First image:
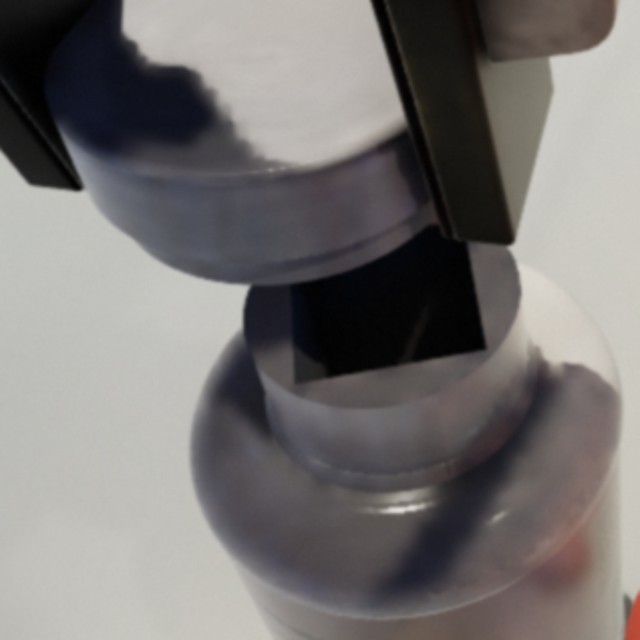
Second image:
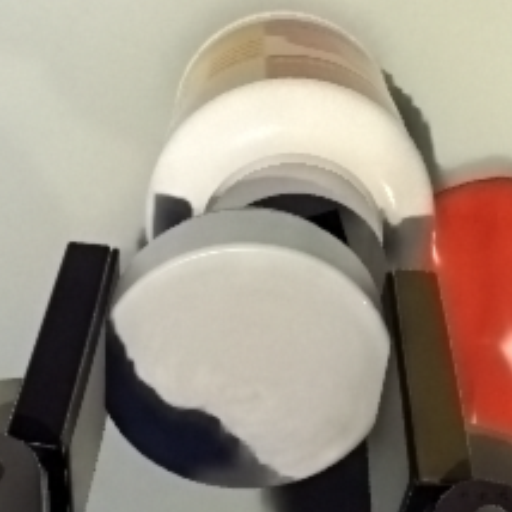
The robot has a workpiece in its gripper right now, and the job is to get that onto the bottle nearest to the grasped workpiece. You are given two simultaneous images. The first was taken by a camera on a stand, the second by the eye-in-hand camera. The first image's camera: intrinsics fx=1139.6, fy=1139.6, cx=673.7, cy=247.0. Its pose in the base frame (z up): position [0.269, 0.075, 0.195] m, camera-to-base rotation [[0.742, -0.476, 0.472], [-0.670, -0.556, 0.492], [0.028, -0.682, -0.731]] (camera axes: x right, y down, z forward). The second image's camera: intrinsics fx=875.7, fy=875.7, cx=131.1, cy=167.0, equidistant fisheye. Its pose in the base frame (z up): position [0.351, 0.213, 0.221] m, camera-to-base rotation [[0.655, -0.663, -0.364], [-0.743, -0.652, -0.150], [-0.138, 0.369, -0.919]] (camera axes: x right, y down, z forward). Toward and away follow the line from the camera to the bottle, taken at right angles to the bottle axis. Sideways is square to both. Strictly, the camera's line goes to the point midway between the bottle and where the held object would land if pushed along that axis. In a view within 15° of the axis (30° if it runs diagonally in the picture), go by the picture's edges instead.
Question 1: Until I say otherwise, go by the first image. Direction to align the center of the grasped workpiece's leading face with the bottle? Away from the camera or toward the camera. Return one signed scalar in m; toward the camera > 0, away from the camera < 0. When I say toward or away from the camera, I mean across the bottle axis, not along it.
0.006
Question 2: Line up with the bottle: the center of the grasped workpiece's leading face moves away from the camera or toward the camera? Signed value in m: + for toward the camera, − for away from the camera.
0.006
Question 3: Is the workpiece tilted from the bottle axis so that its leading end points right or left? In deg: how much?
1° left
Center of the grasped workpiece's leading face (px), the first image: x=294, y=159
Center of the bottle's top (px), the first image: x=384, y=296
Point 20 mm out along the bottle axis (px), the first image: x=353, y=171
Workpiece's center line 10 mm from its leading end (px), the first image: x=275, y=85
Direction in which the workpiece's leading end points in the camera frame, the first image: [-0.04, 0.69, 0.72]
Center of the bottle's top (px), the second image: x=293, y=280
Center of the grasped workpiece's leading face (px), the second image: x=245, y=319
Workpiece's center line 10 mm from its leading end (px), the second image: x=245, y=356
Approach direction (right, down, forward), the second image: [0.14, -0.37, 0.92]
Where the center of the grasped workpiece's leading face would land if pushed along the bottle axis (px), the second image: x=248, y=262
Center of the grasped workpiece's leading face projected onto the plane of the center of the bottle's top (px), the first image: x=327, y=270
